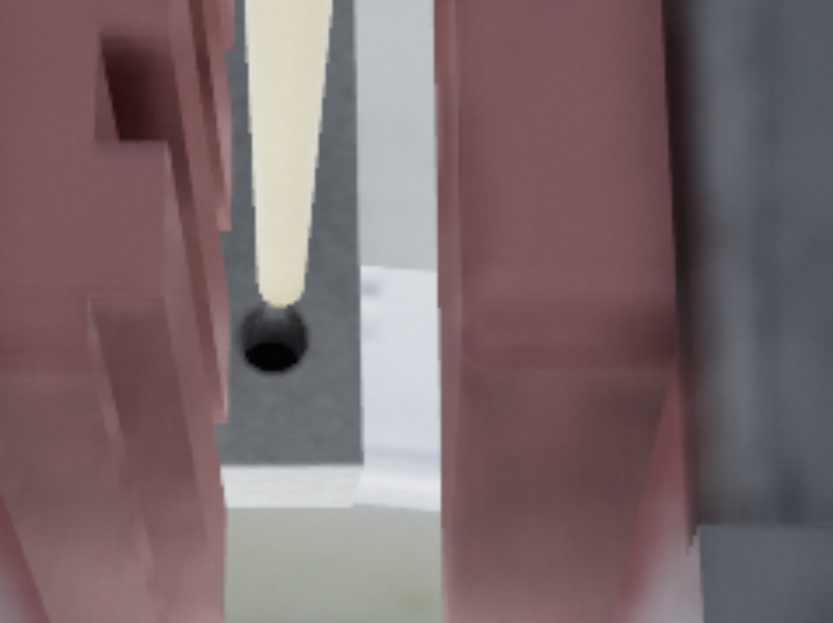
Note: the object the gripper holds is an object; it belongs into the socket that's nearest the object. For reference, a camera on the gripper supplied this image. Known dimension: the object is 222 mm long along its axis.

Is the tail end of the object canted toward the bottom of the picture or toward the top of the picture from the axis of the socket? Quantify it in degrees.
up, 3 degrees

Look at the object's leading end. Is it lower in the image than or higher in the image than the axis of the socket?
higher

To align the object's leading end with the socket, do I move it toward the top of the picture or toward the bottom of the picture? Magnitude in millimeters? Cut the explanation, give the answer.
down, 2.4 mm

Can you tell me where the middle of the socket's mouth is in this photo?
[273, 338]

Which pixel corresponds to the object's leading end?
[280, 286]

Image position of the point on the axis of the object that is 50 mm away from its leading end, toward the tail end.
[284, 132]

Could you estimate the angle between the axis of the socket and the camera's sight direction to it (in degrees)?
9 degrees

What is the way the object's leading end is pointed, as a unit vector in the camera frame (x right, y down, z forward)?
[0.00, 0.37, 0.93]

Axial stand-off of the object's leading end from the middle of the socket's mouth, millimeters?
Unclear from nearly end-on: roughly 0 to 27 mm. A side view would settle it.

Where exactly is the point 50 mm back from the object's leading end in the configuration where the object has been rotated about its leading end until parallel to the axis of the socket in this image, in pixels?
[290, 166]

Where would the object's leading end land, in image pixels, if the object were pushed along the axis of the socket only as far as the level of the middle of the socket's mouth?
[278, 311]
